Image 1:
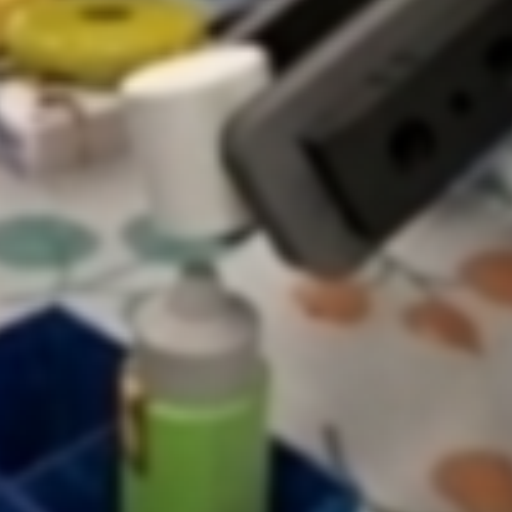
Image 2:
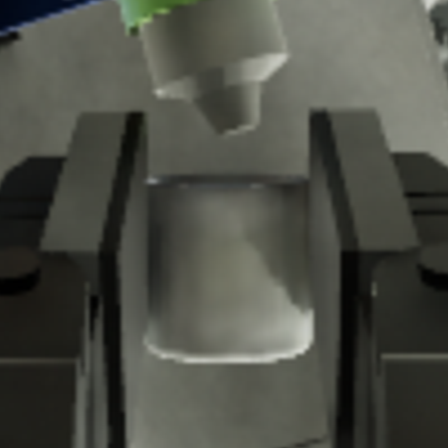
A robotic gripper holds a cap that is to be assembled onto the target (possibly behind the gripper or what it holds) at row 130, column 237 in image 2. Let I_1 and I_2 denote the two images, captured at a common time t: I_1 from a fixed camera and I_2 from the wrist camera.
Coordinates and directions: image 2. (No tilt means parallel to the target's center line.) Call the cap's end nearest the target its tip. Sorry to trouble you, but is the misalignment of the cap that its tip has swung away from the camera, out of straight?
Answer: No

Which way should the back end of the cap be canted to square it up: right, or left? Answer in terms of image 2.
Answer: It should be canted right.

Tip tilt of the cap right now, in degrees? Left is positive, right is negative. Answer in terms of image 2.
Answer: -15°

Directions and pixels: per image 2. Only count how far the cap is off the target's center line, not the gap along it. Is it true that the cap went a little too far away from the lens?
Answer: No

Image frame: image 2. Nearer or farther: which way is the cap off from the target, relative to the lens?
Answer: Nearer
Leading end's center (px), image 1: (226, 211)
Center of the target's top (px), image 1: (198, 269)
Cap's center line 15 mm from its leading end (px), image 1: (198, 92)
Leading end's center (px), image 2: (227, 178)
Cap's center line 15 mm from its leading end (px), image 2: (227, 318)
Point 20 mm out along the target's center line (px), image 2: (287, 306)
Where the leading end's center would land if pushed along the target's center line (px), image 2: (214, 132)
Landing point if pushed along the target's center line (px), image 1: (225, 250)
